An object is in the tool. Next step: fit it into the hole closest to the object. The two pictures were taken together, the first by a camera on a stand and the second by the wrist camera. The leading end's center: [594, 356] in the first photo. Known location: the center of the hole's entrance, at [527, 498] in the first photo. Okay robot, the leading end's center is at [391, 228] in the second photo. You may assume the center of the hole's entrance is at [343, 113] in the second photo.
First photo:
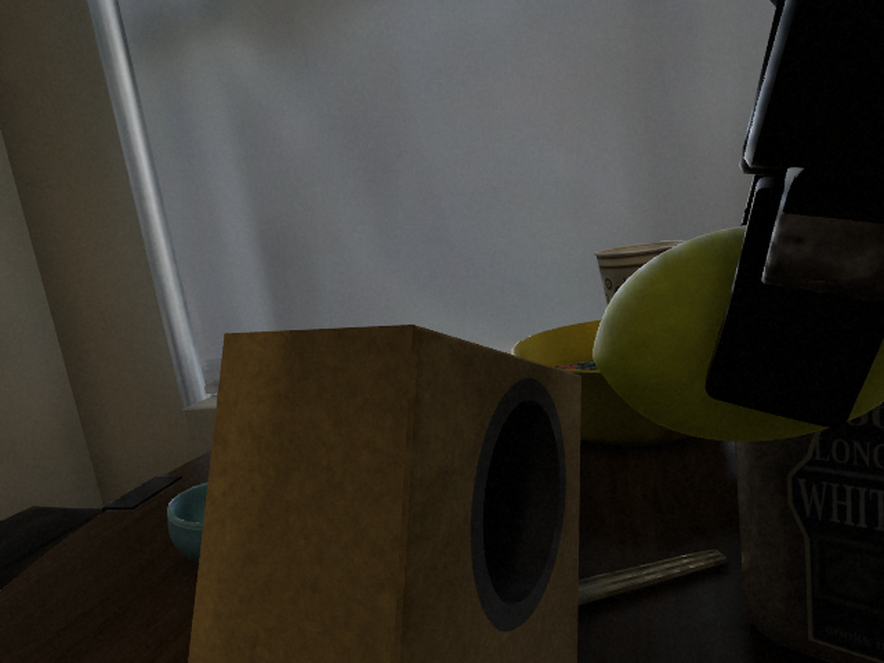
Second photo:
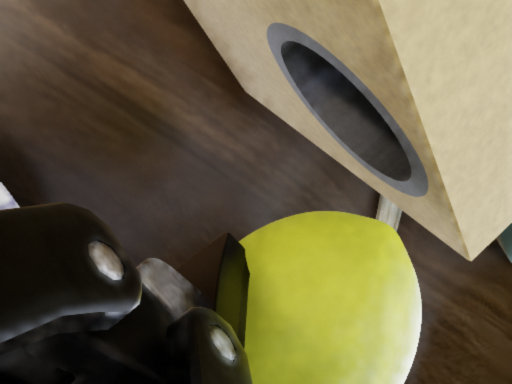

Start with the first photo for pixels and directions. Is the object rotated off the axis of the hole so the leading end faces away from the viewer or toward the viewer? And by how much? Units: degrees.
3.0 degrees away

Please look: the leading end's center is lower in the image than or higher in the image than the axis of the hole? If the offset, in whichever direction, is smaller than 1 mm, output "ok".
higher

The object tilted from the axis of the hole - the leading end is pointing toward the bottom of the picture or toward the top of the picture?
down

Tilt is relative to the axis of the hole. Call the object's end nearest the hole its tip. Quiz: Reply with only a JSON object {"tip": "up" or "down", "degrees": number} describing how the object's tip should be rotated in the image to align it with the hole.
{"tip": "up", "degrees": 6.8}

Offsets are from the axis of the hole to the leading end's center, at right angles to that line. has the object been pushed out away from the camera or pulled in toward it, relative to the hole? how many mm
pushed out away from the camera, 0.9 mm
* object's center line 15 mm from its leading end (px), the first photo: [658, 347]
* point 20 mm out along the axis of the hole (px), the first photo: [609, 508]
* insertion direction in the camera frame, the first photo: [-0.86, 0.03, 0.51]
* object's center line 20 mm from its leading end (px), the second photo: [332, 294]
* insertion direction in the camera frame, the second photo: [0.73, -0.68, 0.06]
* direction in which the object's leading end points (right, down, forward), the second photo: [0.69, -0.70, 0.18]
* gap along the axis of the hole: 15.8 mm
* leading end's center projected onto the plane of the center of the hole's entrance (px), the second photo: [442, 180]
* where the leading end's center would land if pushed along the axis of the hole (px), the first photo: [532, 356]

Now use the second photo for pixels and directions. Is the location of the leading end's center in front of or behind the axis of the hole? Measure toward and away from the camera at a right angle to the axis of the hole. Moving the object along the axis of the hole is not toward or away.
in front

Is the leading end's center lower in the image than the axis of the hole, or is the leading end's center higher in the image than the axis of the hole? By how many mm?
28.3 mm lower

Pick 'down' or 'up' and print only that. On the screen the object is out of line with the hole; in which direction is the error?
down
